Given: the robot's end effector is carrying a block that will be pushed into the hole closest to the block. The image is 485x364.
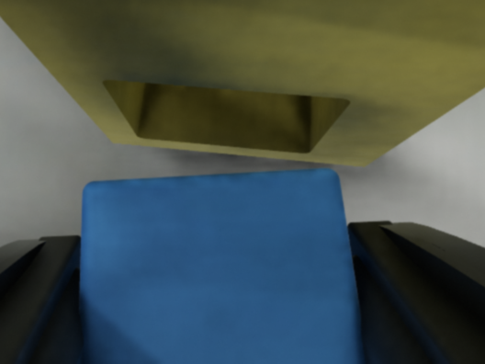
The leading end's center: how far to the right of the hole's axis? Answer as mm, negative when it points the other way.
-1.1

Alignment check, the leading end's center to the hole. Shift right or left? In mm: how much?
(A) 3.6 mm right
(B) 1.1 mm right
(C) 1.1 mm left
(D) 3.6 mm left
B

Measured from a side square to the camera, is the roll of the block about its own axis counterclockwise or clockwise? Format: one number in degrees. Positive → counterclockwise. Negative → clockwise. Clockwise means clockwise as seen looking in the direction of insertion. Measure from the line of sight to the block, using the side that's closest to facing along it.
+1

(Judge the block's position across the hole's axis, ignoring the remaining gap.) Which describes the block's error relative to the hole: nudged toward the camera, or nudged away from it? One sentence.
It's nudged toward the camera.

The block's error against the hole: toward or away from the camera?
Toward

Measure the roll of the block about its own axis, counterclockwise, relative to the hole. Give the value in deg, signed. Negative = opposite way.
0

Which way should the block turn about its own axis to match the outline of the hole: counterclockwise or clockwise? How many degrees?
0°

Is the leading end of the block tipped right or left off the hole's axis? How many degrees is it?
Left, 9°

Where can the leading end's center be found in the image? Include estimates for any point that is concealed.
(210, 190)

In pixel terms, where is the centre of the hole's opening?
(222, 123)

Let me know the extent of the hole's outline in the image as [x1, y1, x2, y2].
[99, 79, 353, 154]

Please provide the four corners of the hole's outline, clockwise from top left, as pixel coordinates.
(99, 79), (353, 99), (308, 154), (138, 138)

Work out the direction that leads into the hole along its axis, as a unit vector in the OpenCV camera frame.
[0.11, -0.94, 0.32]

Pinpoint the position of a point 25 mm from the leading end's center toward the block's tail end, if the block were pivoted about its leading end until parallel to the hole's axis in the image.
(196, 345)

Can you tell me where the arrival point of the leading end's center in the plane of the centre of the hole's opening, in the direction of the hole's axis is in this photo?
(218, 108)

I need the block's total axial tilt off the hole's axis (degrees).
9°
